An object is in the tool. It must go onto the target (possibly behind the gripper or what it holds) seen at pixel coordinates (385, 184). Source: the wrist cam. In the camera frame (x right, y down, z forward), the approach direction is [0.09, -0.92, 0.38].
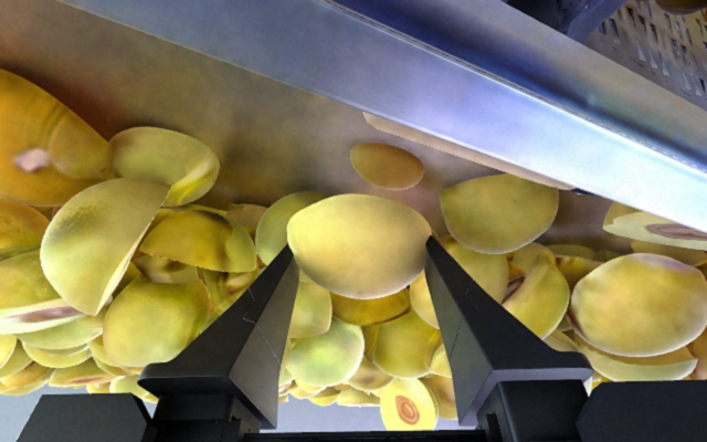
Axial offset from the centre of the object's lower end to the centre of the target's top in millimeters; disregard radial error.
27 mm
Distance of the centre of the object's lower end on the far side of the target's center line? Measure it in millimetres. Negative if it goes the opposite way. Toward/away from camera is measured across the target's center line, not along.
+3
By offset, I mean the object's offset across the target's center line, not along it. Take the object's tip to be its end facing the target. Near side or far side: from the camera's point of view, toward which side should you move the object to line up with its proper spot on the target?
Near side
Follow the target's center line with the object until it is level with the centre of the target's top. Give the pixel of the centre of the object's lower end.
(365, 186)
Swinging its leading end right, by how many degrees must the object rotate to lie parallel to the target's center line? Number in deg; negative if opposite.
+7
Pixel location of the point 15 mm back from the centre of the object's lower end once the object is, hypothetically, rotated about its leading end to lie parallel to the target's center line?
(357, 266)
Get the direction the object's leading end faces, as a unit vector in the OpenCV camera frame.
[-0.04, -0.82, 0.57]
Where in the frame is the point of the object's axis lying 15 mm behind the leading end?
(362, 264)
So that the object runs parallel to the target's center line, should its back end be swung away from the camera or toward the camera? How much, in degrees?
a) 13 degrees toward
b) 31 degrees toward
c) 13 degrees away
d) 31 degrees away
c
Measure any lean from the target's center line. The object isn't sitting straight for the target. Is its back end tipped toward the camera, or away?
Toward
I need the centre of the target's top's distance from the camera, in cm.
17.7 cm
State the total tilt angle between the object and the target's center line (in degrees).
15
